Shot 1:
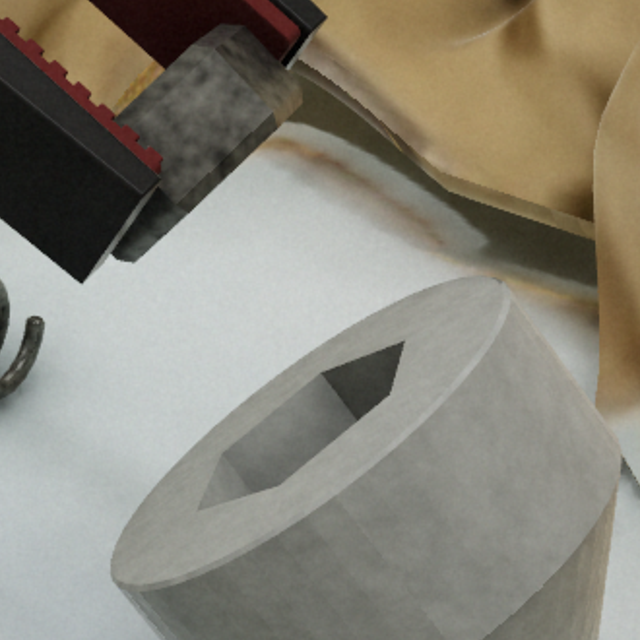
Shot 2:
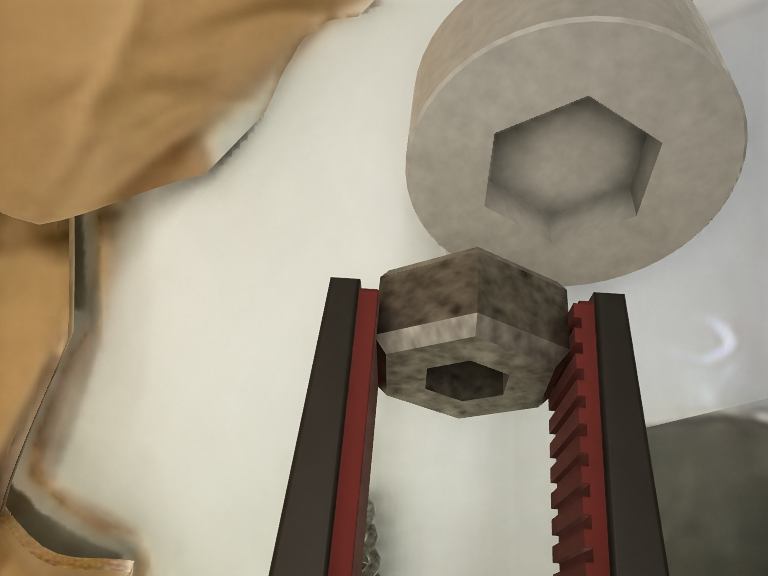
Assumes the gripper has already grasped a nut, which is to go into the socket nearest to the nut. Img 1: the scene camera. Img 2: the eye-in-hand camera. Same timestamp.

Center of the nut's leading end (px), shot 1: (219, 182)
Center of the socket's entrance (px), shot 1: (301, 425)
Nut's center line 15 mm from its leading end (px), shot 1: (143, 101)
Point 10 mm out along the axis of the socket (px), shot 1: (256, 366)
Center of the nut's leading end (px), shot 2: (468, 301)
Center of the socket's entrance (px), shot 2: (568, 176)
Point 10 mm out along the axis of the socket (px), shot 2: (573, 209)
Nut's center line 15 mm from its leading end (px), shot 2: (466, 379)
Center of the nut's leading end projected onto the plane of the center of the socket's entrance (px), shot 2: (469, 193)
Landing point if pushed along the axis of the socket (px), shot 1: (347, 353)
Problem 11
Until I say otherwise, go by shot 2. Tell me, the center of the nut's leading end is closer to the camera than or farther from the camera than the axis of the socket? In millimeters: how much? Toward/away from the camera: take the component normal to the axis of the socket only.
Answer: Farther, 2 mm
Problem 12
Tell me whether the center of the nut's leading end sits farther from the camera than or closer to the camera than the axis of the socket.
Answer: Farther
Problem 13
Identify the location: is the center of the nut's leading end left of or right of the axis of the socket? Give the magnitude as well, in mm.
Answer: Left, 20 mm
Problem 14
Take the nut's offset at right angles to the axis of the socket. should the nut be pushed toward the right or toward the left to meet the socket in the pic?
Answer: toward the right
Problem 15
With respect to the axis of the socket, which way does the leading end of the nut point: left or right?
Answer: Right
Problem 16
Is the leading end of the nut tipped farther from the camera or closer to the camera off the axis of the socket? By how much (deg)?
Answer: Closer, 9°
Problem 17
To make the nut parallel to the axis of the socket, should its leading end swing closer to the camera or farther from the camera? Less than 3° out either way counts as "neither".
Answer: Farther
